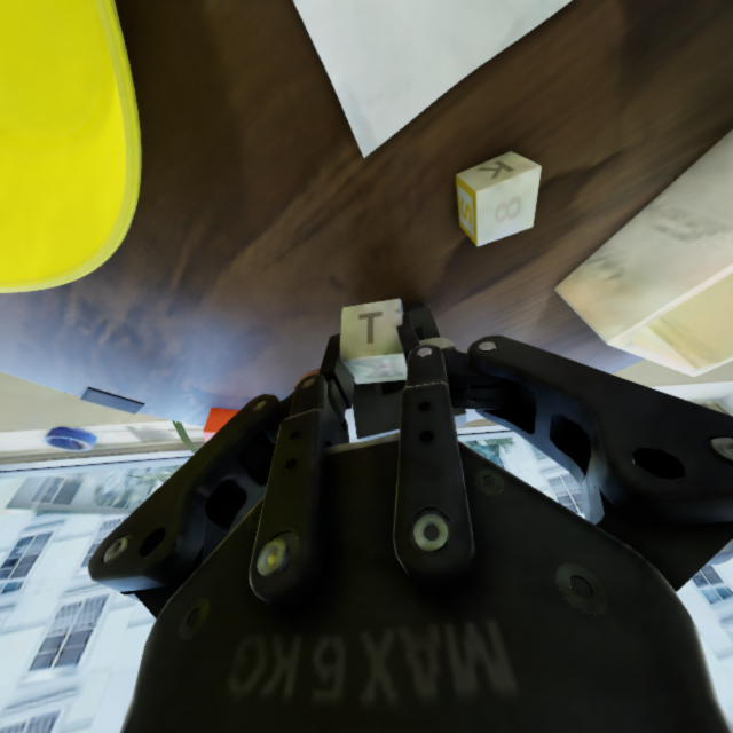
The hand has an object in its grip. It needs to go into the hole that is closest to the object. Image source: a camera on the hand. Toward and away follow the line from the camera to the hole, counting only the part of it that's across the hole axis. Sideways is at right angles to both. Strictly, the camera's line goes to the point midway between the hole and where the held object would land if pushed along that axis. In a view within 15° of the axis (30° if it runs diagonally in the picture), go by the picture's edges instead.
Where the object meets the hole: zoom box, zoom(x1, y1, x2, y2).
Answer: zoom(300, 290, 480, 470)
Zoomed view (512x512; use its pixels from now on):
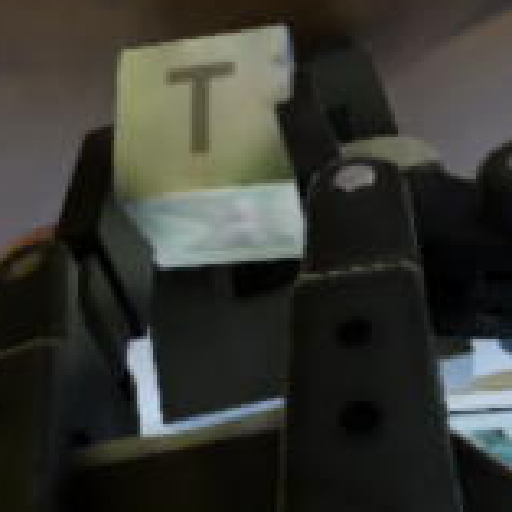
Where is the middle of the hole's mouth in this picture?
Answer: [283, 201]
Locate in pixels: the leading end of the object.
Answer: [233, 193]
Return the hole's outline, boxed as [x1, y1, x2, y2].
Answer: [189, 103, 395, 305]
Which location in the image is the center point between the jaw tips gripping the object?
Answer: [208, 146]
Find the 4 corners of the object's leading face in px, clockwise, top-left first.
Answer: [163, 137], [304, 119], [314, 257], [159, 270]
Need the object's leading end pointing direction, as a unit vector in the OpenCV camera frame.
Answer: [0.25, 0.43, 0.87]
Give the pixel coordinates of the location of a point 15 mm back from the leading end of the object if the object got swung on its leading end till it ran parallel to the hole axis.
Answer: [210, 158]
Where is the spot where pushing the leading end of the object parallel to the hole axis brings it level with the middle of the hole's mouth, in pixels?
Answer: [241, 205]
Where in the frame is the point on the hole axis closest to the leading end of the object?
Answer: [277, 189]
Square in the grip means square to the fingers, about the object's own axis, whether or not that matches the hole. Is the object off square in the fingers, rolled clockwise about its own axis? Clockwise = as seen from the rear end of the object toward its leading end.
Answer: yes
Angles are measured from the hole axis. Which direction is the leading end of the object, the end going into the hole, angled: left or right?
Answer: left
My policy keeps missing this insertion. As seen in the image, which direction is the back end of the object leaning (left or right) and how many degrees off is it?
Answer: Right, 5 degrees
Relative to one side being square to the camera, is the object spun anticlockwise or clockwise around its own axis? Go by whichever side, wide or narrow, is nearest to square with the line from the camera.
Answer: clockwise
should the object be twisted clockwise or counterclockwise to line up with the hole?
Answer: counterclockwise
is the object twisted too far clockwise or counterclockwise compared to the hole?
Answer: clockwise
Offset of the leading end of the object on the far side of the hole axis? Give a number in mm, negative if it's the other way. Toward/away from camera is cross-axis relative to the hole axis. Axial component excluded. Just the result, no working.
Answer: 4
